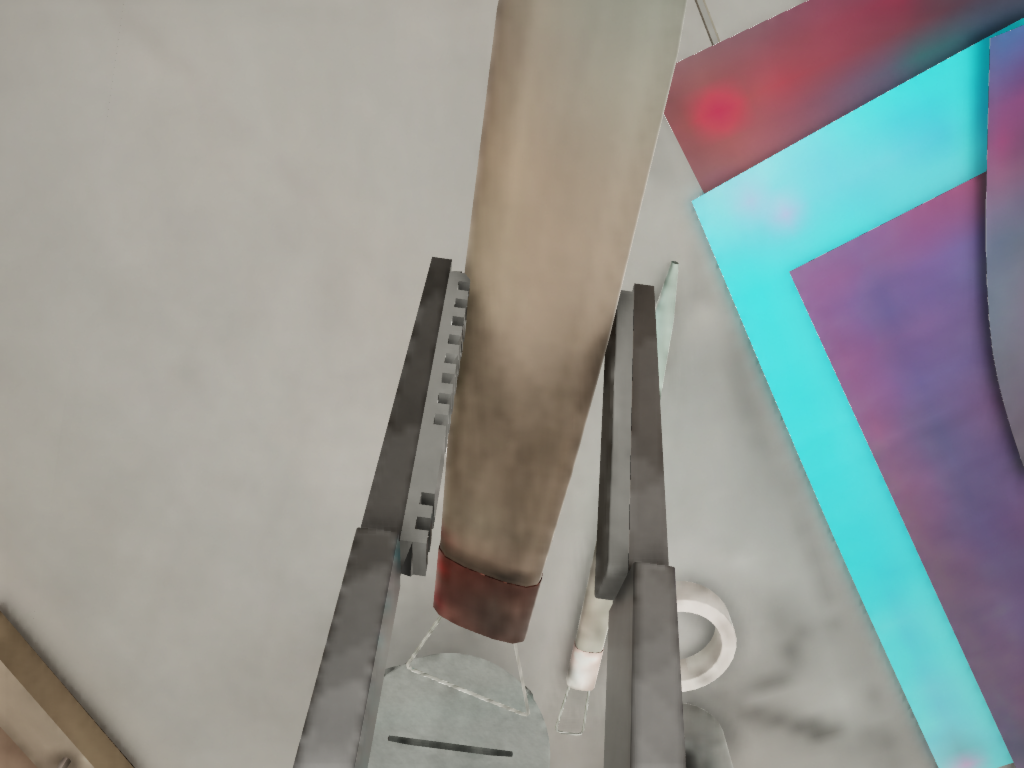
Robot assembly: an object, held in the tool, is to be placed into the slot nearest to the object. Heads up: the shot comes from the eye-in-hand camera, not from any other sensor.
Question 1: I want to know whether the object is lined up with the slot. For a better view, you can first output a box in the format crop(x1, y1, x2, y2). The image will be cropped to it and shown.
crop(260, 298, 730, 768)
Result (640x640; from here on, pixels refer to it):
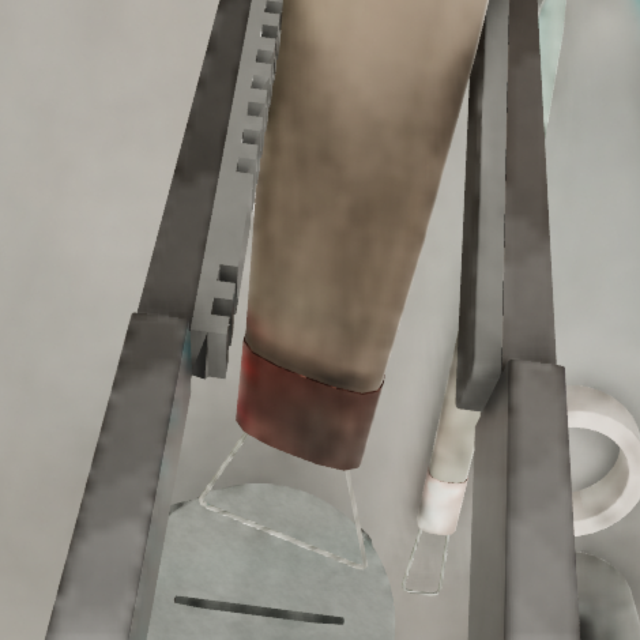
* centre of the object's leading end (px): (281, 537)
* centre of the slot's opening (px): (259, 611)
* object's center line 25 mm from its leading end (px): (290, 487)
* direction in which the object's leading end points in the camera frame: [-0.12, 0.68, 0.72]
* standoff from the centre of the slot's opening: 34.0 mm
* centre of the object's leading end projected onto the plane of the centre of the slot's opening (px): (270, 595)
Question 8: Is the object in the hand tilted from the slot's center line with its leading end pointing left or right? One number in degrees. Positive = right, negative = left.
0.0
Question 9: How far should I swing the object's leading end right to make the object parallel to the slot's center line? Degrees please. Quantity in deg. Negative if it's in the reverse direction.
0.0
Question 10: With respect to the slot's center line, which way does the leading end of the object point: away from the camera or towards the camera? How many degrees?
0.5° away
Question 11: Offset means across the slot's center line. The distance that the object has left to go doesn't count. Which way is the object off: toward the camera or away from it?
Away from the camera, 4.3 mm.
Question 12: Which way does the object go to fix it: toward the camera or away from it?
Toward the camera, 4.3 mm.
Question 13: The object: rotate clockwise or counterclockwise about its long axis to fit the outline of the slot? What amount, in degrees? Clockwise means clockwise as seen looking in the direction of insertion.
15.0° counterclockwise
